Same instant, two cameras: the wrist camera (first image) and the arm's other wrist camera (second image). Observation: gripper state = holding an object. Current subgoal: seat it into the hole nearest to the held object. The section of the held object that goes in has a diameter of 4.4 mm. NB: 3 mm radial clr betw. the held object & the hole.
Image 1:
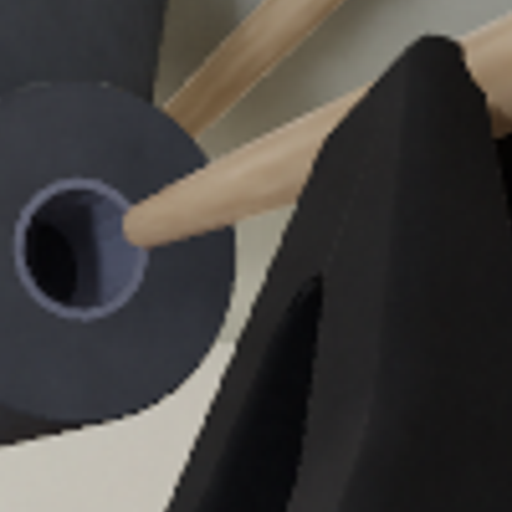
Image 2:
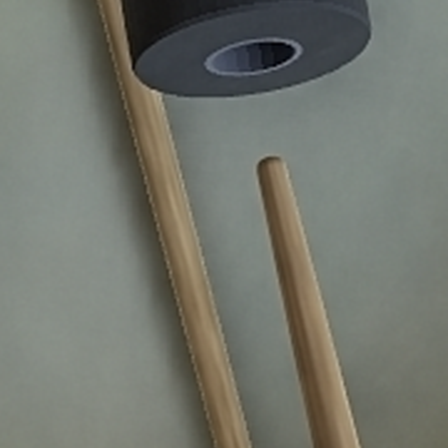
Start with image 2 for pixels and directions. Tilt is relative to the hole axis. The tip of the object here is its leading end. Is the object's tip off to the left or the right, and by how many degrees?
The left, 3°
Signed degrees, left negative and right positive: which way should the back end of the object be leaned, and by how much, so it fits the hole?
-3°
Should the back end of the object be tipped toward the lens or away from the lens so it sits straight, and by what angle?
Away from the lens, 3°
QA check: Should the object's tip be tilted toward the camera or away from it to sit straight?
The tip should be tilted 3° toward the camera.
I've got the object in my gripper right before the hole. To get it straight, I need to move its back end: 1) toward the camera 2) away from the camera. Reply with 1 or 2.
2
